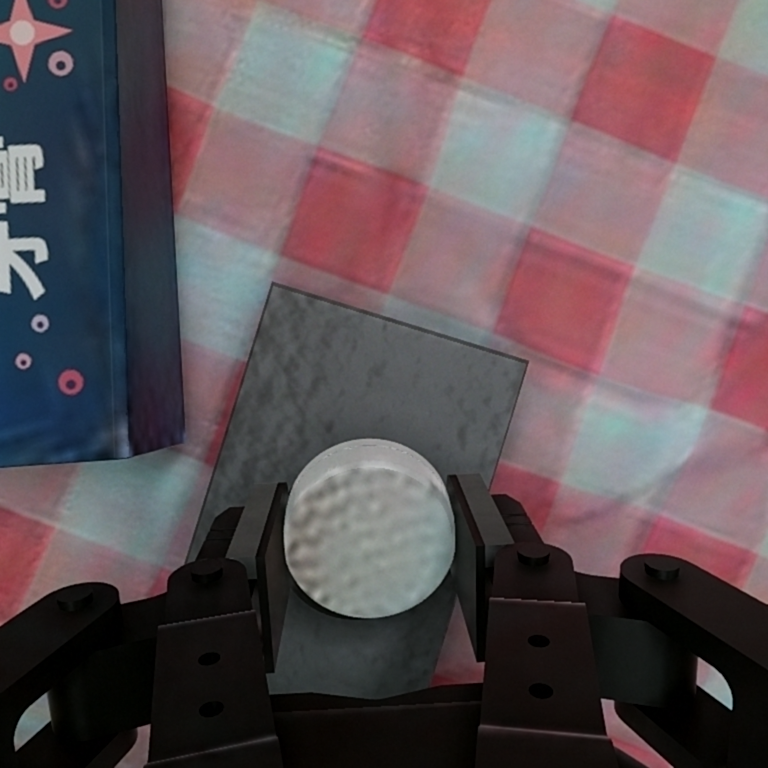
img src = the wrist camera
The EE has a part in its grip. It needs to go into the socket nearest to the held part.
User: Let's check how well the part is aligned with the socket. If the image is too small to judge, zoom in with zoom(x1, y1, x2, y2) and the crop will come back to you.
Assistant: zoom(210, 310, 570, 670)
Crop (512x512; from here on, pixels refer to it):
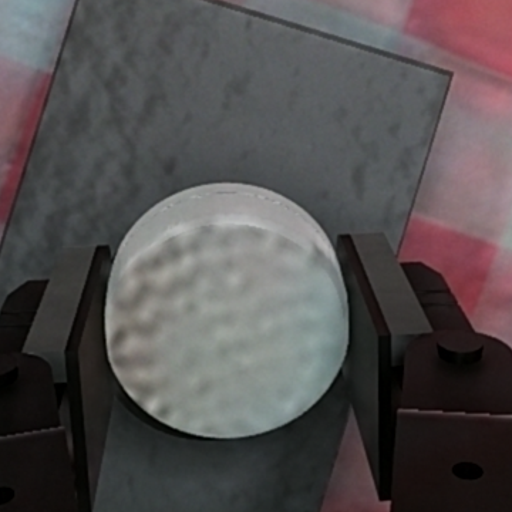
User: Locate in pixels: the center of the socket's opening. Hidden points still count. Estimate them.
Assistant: [206, 324]
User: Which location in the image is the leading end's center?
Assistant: [225, 291]
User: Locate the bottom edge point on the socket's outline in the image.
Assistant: [206, 440]
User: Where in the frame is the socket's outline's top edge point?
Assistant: [206, 208]
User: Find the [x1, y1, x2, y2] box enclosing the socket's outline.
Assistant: [90, 209, 321, 440]
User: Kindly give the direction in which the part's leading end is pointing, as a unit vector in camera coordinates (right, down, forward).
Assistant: [-0.04, -0.27, 0.96]
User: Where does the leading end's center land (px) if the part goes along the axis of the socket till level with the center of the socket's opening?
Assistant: [227, 272]
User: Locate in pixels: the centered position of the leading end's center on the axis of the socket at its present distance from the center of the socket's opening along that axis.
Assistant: [202, 350]
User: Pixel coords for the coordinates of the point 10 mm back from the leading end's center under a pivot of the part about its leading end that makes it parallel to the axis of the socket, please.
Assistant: [225, 303]
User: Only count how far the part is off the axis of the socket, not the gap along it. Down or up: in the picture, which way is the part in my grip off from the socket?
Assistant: up
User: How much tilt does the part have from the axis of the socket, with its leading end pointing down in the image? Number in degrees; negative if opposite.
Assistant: -16
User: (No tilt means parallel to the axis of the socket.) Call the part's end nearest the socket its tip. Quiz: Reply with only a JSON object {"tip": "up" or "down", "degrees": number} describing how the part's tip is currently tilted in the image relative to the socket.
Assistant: {"tip": "up", "degrees": 16}
